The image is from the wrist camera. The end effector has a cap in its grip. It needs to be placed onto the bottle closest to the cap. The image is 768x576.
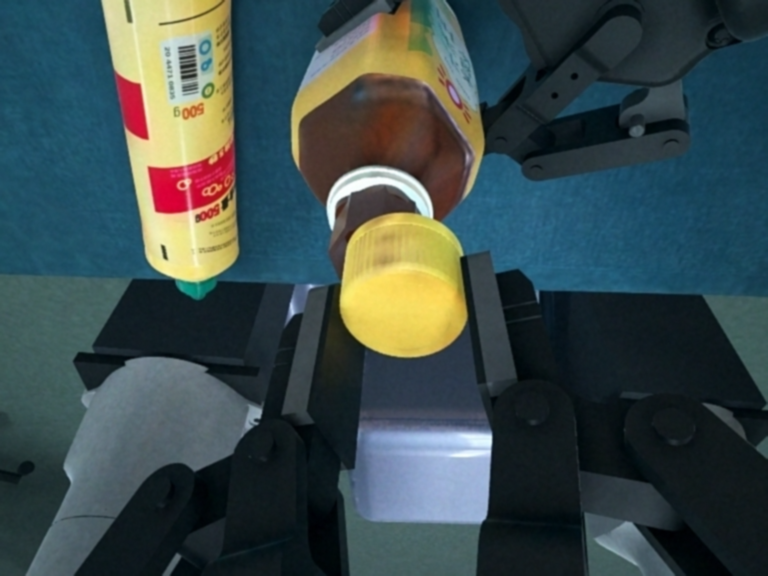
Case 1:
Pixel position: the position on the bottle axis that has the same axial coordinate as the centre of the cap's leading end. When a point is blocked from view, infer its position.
[375, 267]
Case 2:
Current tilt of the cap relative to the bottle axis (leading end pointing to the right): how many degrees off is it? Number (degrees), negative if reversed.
0
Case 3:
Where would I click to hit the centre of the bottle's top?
[375, 259]
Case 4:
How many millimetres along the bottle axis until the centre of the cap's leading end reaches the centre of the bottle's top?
3.2 mm
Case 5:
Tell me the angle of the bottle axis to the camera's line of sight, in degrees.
39°
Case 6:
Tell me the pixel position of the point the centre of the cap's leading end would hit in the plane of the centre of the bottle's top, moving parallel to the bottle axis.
[403, 254]
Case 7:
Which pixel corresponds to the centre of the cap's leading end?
[403, 262]
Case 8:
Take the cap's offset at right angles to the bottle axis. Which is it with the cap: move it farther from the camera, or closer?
Move it farther from the camera, 2.1 mm.
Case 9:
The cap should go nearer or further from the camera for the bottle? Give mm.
Further, 2.1 mm.
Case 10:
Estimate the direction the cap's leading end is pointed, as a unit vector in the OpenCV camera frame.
[0.04, -0.68, 0.74]
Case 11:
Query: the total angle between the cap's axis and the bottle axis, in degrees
0°
